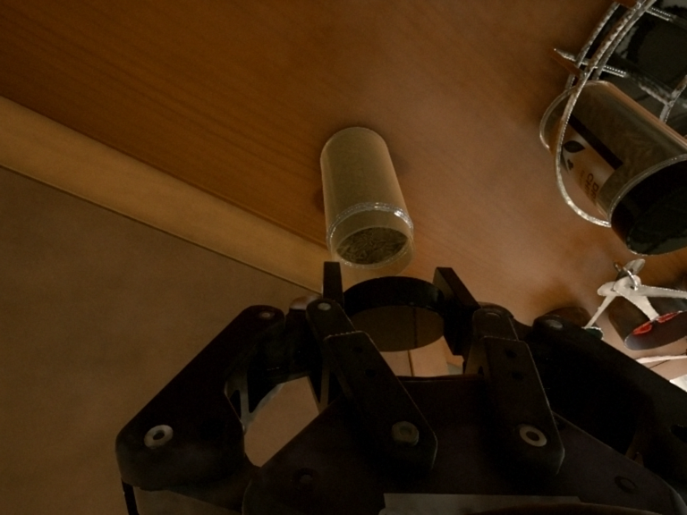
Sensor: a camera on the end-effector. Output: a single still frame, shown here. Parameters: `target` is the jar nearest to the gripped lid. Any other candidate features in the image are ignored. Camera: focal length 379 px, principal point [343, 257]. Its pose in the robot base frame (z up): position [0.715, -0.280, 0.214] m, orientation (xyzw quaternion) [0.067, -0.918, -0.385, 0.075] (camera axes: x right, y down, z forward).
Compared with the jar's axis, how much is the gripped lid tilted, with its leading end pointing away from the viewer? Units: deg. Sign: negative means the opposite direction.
-6.9
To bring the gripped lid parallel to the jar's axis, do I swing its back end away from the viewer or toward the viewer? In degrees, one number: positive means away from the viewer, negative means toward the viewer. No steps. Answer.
-6.9
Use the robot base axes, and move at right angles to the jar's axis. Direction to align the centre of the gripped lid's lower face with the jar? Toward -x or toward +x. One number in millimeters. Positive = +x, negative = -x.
2.6
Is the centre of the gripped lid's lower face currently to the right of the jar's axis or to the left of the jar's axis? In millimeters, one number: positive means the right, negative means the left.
2.9
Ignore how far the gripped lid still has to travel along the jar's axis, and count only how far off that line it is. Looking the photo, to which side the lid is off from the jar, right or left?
Right
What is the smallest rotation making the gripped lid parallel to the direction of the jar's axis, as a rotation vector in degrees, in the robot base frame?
[9, -3, 0]
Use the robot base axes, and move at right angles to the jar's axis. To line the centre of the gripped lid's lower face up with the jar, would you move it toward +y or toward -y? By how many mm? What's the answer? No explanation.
1.2 mm +y
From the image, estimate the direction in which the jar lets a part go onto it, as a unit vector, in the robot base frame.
[0.00, 0.00, -1.00]
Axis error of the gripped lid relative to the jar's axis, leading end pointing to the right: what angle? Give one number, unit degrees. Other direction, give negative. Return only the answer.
6.5
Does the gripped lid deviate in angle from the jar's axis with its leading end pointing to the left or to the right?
right
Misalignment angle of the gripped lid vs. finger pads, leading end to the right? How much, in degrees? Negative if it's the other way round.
-0.2
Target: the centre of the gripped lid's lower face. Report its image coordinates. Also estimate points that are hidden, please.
[390, 304]
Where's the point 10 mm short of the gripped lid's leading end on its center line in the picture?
[392, 326]
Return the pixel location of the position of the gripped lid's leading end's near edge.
[384, 276]
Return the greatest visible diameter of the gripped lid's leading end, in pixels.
108
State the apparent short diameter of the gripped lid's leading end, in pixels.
52
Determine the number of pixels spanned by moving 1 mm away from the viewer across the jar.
1.4
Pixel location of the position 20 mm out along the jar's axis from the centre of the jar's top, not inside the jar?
[380, 289]
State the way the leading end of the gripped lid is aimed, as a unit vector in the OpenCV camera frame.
[0.00, -0.81, 0.59]
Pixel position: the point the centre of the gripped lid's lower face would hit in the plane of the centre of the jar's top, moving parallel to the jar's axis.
[379, 255]
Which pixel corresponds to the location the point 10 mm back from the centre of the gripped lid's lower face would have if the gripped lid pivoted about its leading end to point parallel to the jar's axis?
[394, 324]
